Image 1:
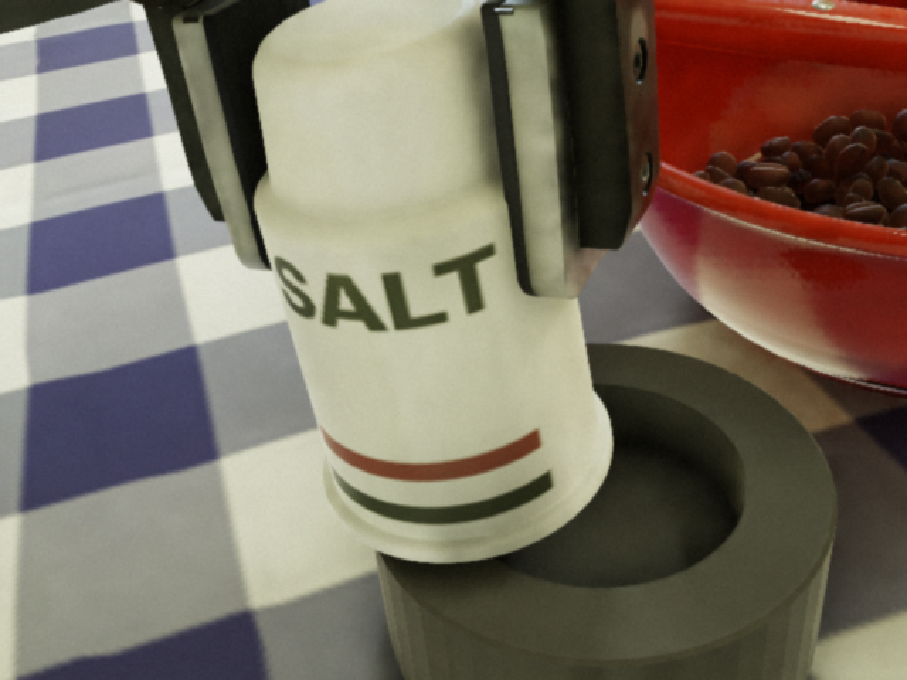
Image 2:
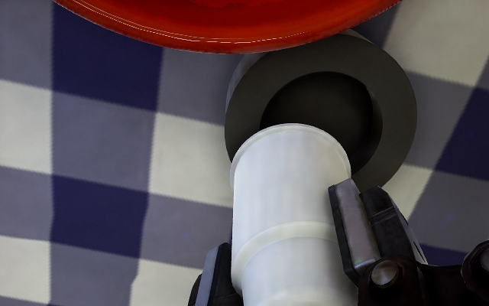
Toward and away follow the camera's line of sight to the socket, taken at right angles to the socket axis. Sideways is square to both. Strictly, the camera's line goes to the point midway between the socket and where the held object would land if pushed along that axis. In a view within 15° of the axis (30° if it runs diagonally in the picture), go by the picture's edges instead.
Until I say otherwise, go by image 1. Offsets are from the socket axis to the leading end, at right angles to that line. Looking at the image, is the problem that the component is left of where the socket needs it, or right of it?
It's left of it.
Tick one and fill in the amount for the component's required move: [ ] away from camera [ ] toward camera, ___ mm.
Toward camera, 1.2 mm
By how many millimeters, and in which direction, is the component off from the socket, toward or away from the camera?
1.2 mm away from the camera
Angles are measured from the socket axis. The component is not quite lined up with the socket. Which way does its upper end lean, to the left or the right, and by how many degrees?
To the left, 5°
